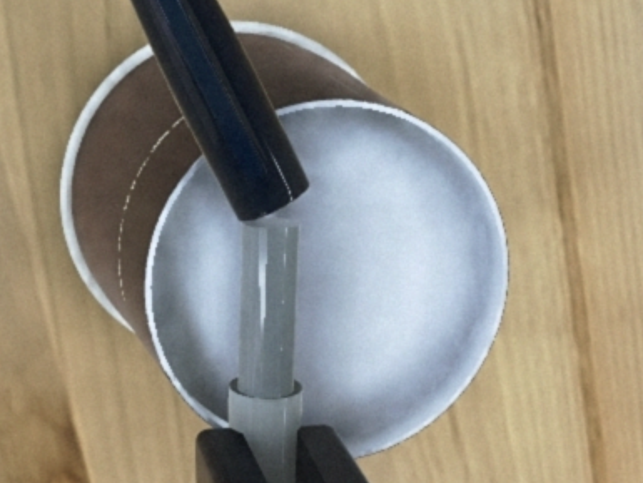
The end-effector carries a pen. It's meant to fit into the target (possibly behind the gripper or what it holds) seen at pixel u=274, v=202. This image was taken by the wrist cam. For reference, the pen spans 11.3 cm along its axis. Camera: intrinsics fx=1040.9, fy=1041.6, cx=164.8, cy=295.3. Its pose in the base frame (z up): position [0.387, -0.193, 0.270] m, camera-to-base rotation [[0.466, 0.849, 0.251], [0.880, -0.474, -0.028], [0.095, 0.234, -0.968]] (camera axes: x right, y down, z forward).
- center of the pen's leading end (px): (270, 222)
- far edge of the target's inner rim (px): (270, 196)
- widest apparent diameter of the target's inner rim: 68 px
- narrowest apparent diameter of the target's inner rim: 15 px
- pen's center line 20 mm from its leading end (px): (266, 346)
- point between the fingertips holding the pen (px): (262, 481)
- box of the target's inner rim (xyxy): [243, 185, 304, 219]
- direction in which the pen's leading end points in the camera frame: [0.01, -0.97, -0.25]
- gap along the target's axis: 2.6 mm
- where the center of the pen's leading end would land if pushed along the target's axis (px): (263, 207)
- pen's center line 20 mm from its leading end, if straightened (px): (326, 331)

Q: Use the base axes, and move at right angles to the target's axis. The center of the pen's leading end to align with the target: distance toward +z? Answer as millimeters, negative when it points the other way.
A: 0.2

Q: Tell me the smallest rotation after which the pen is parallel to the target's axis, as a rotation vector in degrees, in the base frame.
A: [0, -1, 28]

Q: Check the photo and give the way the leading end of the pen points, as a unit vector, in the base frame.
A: [-0.88, 0.47, 0.02]

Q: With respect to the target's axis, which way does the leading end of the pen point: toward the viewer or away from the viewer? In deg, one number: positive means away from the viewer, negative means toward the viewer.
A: 2

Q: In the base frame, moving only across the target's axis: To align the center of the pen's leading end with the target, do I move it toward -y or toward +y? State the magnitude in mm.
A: +y, 1.8 mm

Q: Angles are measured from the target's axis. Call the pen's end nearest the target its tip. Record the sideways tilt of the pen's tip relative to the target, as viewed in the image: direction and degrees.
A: Right, 28°

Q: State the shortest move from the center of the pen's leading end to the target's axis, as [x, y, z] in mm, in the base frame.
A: [0.0, 1.8, 0.2]
